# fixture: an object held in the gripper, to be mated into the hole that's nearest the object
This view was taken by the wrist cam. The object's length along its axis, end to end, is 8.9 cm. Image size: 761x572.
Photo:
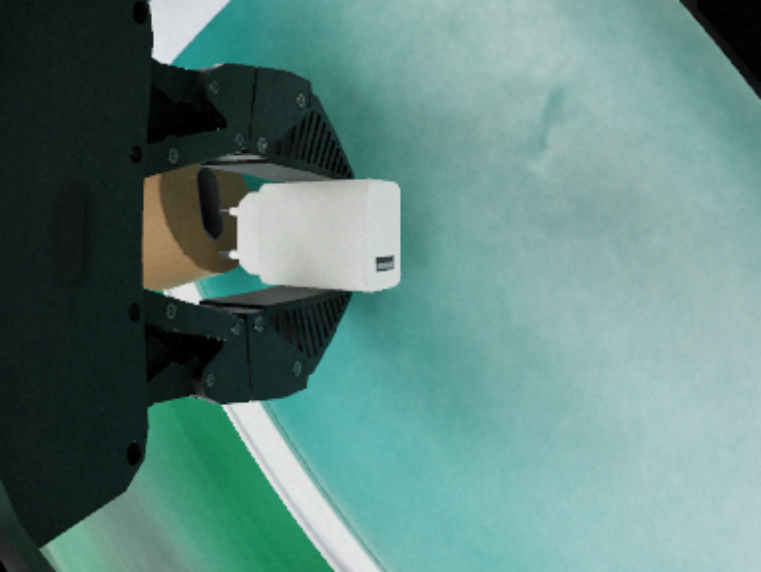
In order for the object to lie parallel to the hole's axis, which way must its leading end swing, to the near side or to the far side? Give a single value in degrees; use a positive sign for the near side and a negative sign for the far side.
11
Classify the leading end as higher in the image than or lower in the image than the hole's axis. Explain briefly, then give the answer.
Leading end at (219, 232), hole at (210, 202)
Gap along the axis ≈ 5.1 mm
Pushed straight in, it lands at (211, 235)
Its miss has a component of 31.7 px toward the bottom of the picture
Scale that way ≈ 2.21 px/mm
Offset = 31.7 / 2.21 = 14.3 mm
So: Lower
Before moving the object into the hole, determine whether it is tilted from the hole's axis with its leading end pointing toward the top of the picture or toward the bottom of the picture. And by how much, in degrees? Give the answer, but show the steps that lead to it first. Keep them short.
Leading end at (219, 232)
50 mm back along its center line: (301, 233)
If it were straight, that would be at (308, 203)
The difference has a component of 26.1 px toward the bottom of the picture
At about 2.51 px/mm, that's 26.1 / 2.51 = 10.4 mm
Its rear end leans asin(10.4 / 50) = 12° that way, so its leading end points toward the top of the picture
So: 12° up
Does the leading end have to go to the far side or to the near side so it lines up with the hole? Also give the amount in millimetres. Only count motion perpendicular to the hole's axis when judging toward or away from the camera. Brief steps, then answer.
Leading end at (219, 232), hole at (210, 202)
Gap along the axis ≈ 5.1 mm
Pushed straight in, it lands at (211, 235)
Its miss has a component of 8.5 px to the near side
Scale that way ≈ 1.37 px/mm
Offset = 8.5 / 1.37 = 6.2 mm
So: 6.2 mm to the far side
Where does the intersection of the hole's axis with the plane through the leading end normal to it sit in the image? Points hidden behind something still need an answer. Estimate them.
(217, 199)
